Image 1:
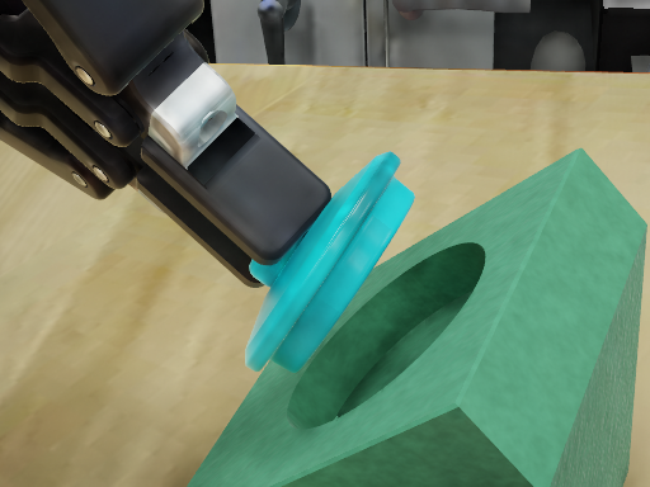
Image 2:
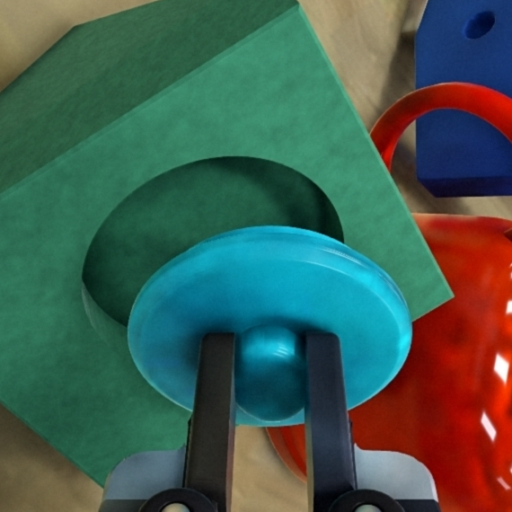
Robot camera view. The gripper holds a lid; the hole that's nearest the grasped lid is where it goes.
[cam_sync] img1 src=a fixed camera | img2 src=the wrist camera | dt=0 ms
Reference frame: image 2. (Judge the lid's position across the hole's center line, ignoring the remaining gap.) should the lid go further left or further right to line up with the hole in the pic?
further left

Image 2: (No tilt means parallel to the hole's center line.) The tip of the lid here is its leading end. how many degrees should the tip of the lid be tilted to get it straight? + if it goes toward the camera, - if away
-4°

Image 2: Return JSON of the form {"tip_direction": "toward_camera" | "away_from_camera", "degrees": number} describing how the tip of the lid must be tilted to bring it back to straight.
{"tip_direction": "away_from_camera", "degrees": 4}

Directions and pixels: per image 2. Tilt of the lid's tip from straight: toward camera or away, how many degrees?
Toward, 4°

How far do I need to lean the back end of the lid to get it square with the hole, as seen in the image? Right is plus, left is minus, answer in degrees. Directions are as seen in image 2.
17°
